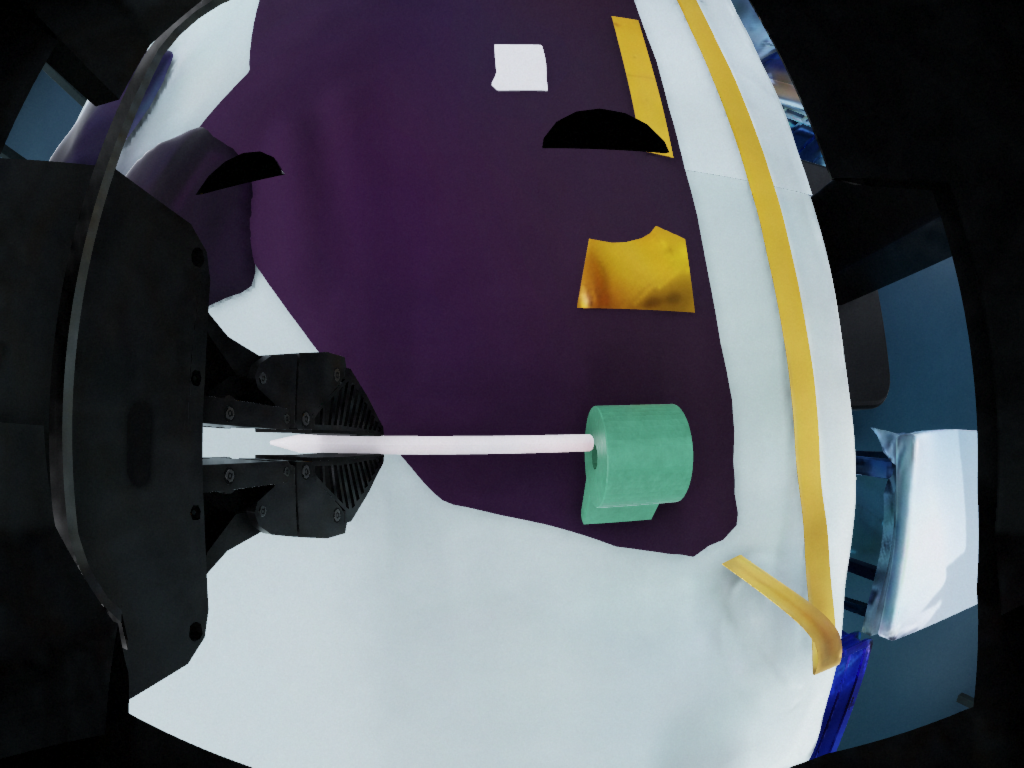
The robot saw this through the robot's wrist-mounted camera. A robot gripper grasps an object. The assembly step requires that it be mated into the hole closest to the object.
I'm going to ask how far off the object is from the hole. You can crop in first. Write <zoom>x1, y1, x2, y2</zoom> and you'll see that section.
<zoom>520, 400, 620, 500</zoom>
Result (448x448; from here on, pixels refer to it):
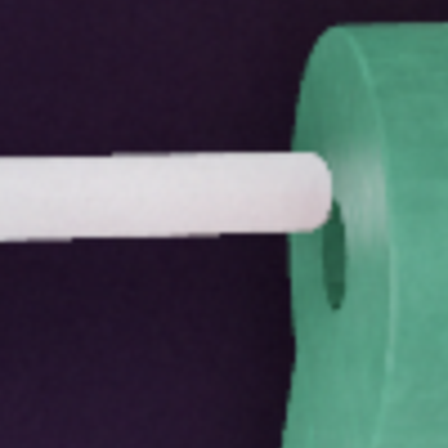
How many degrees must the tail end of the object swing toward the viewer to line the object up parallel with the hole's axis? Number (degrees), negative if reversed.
-8.8
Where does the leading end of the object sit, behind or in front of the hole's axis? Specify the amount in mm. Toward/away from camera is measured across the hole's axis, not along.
Unclear from this view: somewhere between 0.0 mm and 10.0 mm behind. A closer look or another angle would help.
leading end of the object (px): (320, 190)
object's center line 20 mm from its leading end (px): (145, 195)
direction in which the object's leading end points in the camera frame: [0.98, 0.01, 0.19]
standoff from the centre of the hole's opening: 1.0 mm
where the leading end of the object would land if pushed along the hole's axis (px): (329, 190)
